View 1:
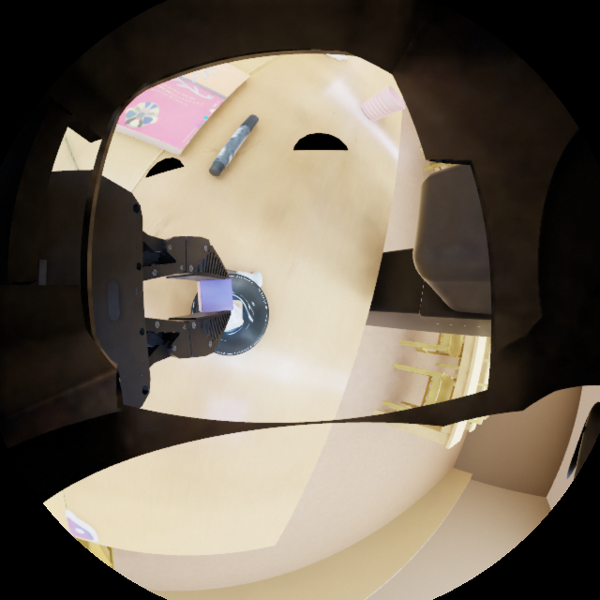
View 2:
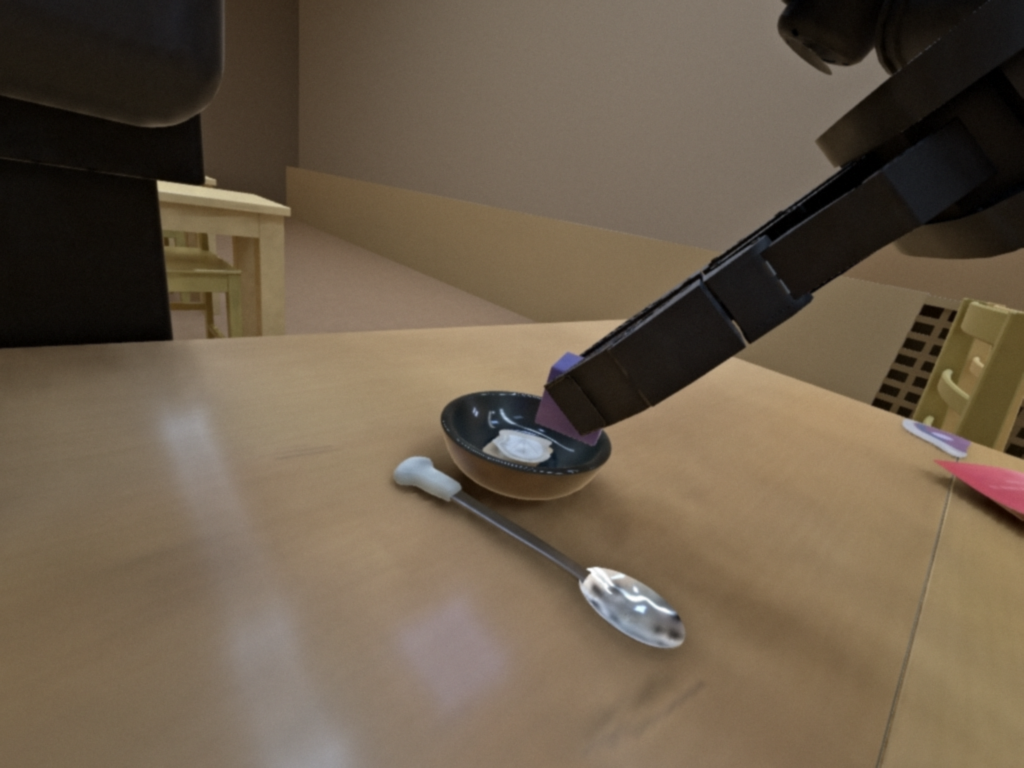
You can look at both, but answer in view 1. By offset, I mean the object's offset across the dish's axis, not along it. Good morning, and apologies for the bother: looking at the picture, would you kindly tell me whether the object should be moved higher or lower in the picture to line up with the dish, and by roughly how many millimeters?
Lower, by 17.6 mm
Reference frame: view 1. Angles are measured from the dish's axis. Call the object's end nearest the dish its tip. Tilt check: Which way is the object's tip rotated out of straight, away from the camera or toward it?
The tip is rotated 4° away from the camera.
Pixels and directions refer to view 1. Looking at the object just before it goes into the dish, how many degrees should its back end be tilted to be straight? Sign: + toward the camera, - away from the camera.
-4°
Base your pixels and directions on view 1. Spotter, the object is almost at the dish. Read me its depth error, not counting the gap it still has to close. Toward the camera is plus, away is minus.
+31.1 mm
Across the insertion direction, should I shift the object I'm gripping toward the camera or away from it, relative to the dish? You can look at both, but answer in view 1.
I should shift it away from the camera.
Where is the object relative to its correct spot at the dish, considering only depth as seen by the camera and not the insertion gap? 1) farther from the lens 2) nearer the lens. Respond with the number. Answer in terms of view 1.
2
